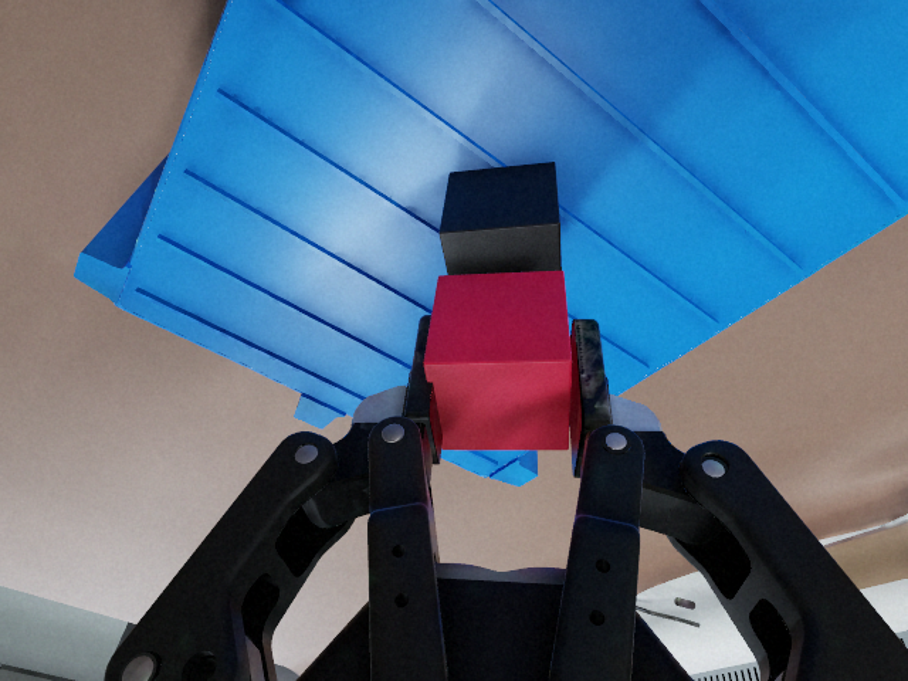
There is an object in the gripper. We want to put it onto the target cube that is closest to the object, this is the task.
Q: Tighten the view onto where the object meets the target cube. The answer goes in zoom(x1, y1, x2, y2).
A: zoom(360, 160, 710, 510)
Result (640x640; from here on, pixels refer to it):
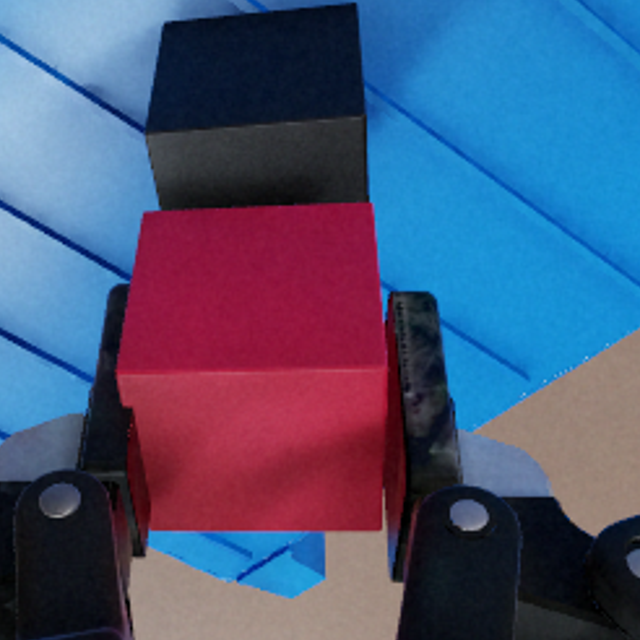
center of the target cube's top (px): (263, 210)
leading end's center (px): (262, 291)
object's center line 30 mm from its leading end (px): (257, 430)
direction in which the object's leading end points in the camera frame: [0.08, -0.69, 0.72]
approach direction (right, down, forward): [0.08, -0.71, 0.70]
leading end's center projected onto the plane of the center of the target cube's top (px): (264, 237)
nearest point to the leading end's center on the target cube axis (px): (261, 264)

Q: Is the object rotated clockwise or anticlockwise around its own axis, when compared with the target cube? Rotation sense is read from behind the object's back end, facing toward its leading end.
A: clockwise

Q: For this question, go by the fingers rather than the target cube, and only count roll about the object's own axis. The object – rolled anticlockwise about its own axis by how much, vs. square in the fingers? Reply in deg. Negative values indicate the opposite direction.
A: 1

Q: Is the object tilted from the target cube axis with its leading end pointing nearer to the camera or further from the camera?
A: further

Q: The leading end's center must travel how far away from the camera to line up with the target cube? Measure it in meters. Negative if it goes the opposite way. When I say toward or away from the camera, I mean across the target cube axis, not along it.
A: -0.0060

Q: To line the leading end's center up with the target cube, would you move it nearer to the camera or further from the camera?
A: nearer
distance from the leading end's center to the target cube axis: 0.0060 m
